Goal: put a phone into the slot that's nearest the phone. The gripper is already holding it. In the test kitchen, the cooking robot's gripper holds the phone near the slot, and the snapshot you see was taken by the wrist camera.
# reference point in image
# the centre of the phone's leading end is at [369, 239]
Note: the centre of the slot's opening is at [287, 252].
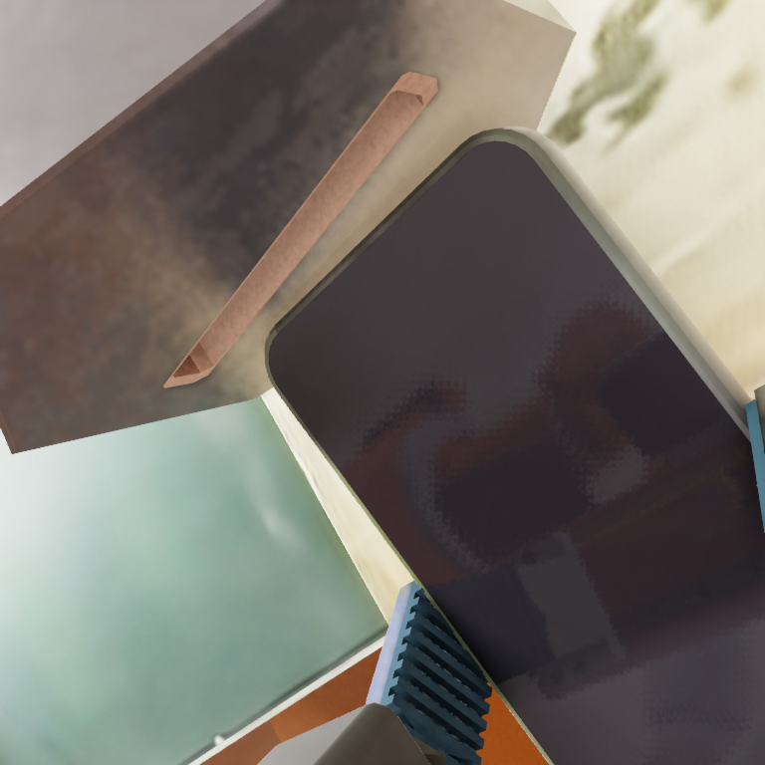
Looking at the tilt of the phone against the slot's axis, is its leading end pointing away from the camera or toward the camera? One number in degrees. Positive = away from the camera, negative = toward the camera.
-12
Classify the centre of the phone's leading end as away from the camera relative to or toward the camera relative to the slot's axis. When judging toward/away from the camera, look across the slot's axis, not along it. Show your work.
Leading end at [369, 239], slot at [287, 252]
Gap along the axis ≈ 5.8 mm
Pushed straight in, it lands at [353, 218]
Its miss has a component of 10.8 px away from the camera
Scale that way ≈ 2.2 px/mm
Offset = 10.8 / 2.2 = 4.9 mm
Answer: Away
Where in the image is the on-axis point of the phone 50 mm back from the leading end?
[519, 441]
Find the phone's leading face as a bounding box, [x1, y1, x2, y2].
[265, 121, 490, 333]
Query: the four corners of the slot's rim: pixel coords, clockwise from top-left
[393, 89], [430, 97], [209, 371], [170, 378]
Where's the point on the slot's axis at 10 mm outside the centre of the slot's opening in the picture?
[313, 291]
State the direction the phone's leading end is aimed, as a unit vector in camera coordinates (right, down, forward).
[-0.59, -0.80, 0.05]
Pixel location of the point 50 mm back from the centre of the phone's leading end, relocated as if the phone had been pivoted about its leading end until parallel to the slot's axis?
[516, 442]
